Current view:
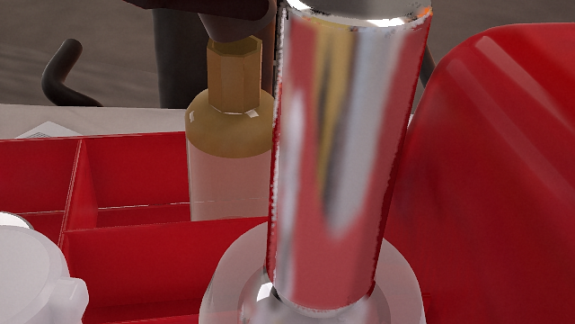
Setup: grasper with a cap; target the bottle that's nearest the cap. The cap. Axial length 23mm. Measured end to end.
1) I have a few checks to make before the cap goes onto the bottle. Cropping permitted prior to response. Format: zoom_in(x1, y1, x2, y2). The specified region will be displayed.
zoom_in(170, 0, 300, 130)
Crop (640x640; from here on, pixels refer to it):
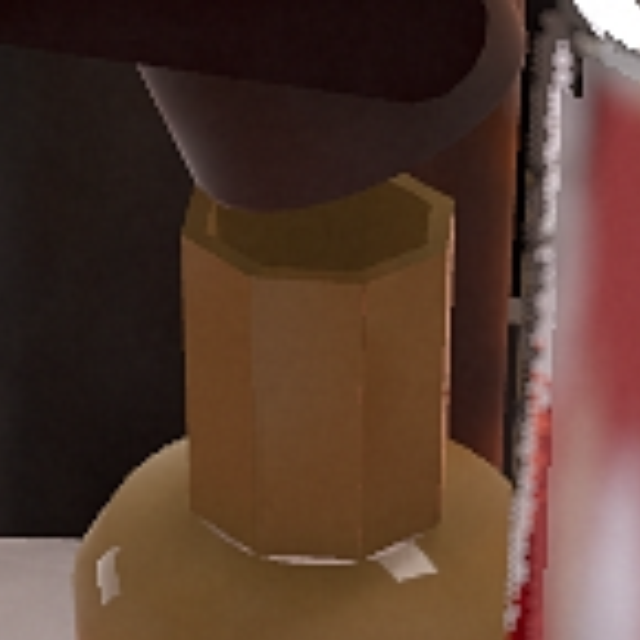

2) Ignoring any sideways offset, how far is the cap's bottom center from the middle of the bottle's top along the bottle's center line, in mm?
6.7 mm

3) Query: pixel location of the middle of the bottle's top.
(318, 217)

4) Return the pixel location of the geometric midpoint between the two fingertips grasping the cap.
(425, 5)

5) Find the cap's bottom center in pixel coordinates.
(364, 115)

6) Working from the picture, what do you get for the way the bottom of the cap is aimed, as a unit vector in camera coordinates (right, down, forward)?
[0.35, 0.72, 0.60]

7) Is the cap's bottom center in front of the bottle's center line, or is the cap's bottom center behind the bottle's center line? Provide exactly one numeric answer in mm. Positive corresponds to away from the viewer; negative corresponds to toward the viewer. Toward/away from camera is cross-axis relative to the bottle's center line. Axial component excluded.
0.3

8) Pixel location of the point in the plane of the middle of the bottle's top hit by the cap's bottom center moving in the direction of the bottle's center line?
(363, 216)

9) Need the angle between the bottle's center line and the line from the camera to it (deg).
63

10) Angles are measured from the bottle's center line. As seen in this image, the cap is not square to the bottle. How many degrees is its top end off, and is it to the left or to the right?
24 degrees, to the left

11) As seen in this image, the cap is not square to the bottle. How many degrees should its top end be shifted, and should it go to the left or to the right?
24 degrees, to the right
